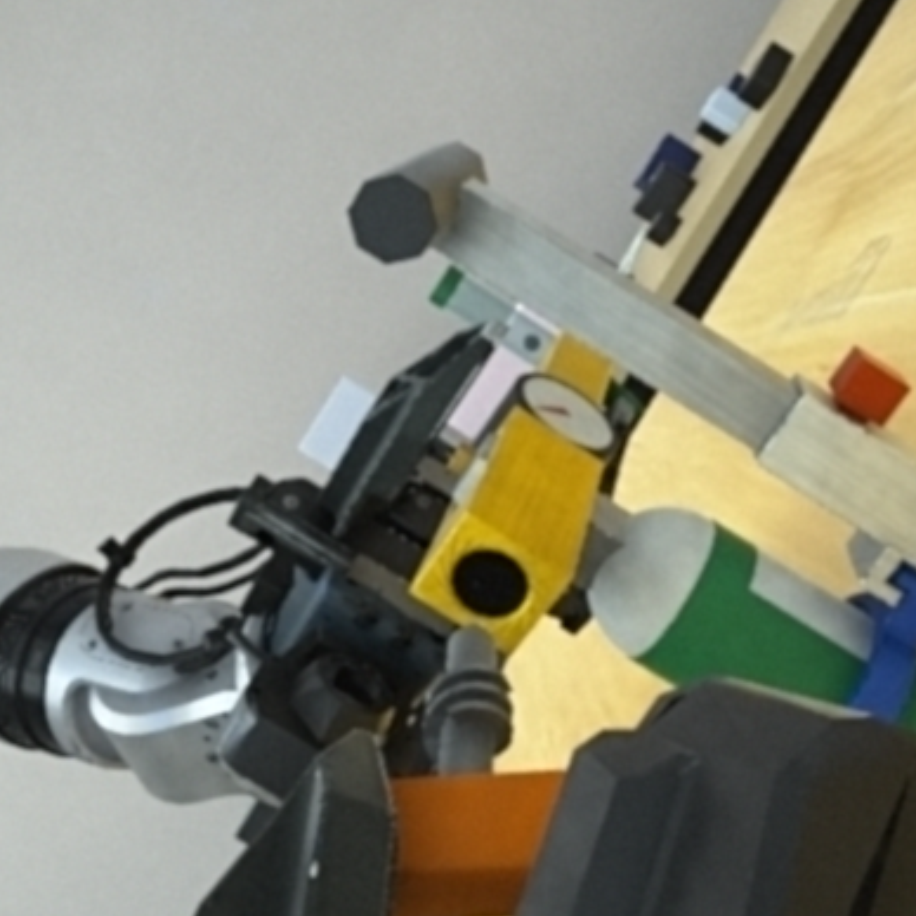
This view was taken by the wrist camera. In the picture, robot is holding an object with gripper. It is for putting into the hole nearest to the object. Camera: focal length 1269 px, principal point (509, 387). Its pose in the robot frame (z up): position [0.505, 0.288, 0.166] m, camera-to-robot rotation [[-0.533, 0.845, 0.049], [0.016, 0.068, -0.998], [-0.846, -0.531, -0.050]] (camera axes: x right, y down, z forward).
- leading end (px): (473, 628)
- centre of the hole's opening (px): (488, 585)
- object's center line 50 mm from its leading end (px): (460, 885)
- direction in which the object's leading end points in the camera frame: [0.00, -0.41, 0.91]
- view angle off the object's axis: 35°

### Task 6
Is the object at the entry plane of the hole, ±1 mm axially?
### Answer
no
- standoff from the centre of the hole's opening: 15.6 mm
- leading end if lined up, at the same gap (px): (468, 641)
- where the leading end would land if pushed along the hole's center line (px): (493, 573)

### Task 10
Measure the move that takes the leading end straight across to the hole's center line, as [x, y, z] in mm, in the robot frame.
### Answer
[2.3, -1.0, -0.5]

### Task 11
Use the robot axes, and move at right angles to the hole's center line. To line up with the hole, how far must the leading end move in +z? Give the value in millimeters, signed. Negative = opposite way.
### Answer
-0.5

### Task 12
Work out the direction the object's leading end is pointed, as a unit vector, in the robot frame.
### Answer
[-0.30, -0.94, 0.17]

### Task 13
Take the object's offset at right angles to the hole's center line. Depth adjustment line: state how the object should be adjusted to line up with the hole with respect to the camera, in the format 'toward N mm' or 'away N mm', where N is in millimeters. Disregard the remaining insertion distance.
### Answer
away 2.5 mm

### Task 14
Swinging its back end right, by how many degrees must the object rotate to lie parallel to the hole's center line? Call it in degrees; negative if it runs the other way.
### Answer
-10

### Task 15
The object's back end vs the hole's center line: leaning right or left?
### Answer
right
